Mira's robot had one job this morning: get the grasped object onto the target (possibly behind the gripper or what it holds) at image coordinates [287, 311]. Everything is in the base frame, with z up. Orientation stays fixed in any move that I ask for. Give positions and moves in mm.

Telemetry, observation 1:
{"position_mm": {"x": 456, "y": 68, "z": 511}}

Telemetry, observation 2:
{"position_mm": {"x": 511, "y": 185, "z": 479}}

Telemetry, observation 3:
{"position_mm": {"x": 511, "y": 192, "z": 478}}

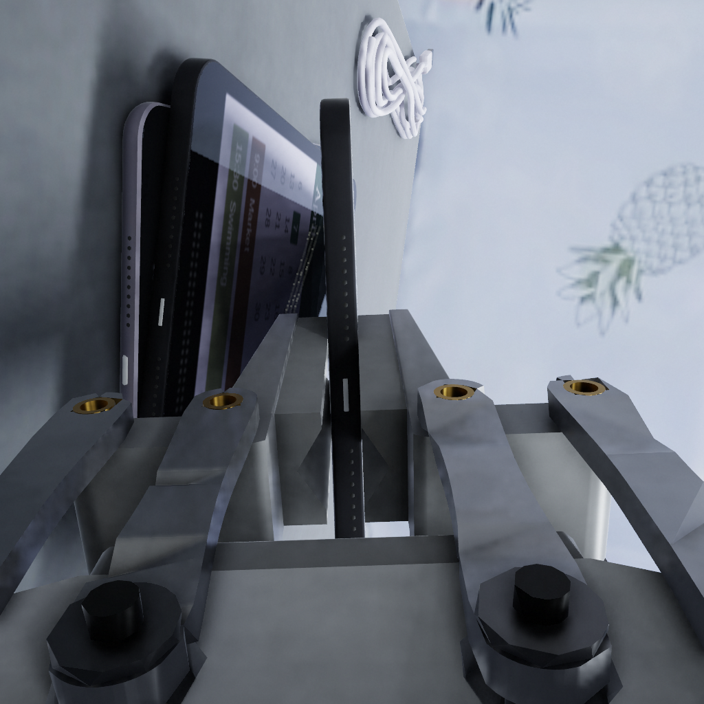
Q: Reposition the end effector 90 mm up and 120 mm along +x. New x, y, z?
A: {"x": 631, "y": 192, "z": 568}
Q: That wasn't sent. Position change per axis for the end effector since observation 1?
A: {"x": 55, "y": 124, "z": -33}
